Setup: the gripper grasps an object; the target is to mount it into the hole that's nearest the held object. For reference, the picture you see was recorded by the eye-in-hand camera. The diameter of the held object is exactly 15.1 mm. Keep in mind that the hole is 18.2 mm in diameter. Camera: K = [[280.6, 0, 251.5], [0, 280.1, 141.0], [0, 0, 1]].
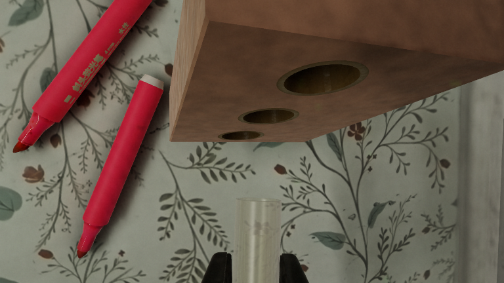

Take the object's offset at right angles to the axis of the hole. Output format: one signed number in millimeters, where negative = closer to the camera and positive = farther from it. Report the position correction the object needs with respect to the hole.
2.7

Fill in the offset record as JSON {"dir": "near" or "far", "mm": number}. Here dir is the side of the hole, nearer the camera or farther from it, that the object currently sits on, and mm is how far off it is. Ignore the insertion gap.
{"dir": "near", "mm": 2.7}

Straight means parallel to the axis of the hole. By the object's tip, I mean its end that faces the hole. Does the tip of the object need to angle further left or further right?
Further left

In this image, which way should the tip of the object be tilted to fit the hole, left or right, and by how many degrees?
Left, 6 degrees

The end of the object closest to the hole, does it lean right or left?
It leans right.

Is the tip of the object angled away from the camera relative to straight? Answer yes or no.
no

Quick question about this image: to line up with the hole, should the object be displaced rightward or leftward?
It should be displaced rightward.

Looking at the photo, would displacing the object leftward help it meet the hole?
No

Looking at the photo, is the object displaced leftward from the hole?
Yes
